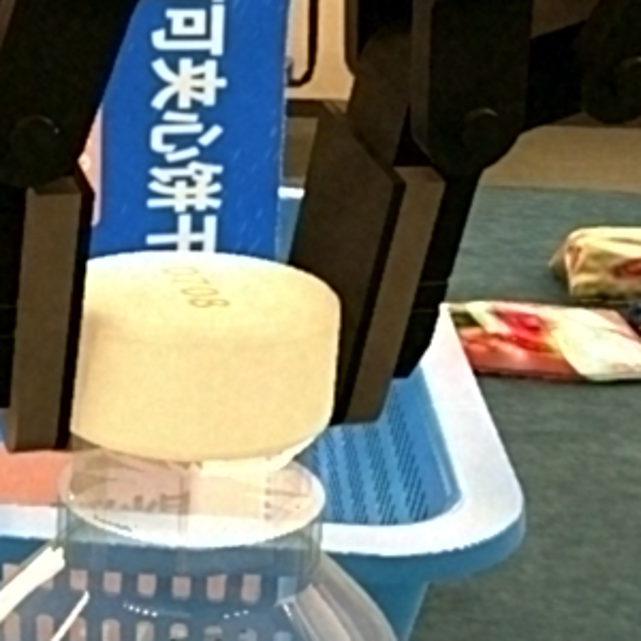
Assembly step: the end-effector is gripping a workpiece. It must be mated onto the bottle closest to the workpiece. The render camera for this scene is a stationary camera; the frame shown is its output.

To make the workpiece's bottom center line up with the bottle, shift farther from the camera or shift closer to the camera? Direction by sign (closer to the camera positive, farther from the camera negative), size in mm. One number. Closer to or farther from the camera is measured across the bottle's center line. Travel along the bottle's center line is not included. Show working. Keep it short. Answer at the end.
Bottom at (188, 410), bottle at (193, 429)
Gap along the axis ≈ 1.6 mm
Pushed straight on, it lands at (188, 422)
Its miss has a component of 6.6 px farther from the camera
Scale that way ≈ 2.86 px/mm
Offset = 6.6 / 2.86 = 2.3 mm
Answer: 2.3
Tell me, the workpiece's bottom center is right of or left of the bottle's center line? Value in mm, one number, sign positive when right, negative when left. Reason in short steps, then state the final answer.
Bottom at (188, 410), bottle at (193, 429)
Gap along the axis ≈ 1.6 mm
Pushed straight on, it lands at (188, 422)
Its miss has a component of 5.5 px left
Scale that way ≈ 7.9 px/mm
Offset = 5.5 / 7.9 = 0.7 mm
Answer: -0.7
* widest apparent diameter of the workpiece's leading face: 282 px
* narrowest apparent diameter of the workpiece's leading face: 102 px
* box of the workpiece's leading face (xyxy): [48, 364, 330, 466]
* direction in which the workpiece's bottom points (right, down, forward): [-0.03, 0.95, 0.31]
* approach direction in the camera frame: [-0.03, 0.95, 0.30]
